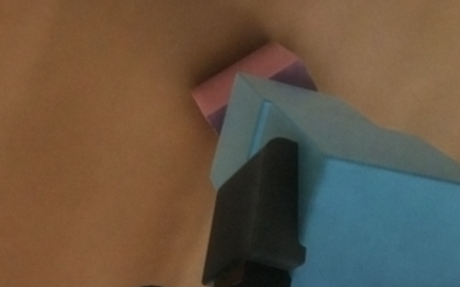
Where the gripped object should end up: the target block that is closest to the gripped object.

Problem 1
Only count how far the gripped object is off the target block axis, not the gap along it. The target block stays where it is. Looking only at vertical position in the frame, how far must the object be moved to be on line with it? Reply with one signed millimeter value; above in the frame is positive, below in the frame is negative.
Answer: -7.9 mm

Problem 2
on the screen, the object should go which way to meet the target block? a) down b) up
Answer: a

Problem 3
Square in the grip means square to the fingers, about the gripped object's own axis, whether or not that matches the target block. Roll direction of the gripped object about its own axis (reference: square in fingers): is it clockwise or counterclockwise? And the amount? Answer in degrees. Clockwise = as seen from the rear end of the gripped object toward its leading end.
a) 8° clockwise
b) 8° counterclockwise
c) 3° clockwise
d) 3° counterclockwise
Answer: b
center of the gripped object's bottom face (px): x=325, y=194
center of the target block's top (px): x=307, y=174
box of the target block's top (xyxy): [229, 98, 382, 238]
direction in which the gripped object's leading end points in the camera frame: [-0.38, -0.36, 0.85]
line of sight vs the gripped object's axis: 29°
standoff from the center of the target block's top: 29.5 mm
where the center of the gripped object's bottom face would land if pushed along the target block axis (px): x=284, y=145
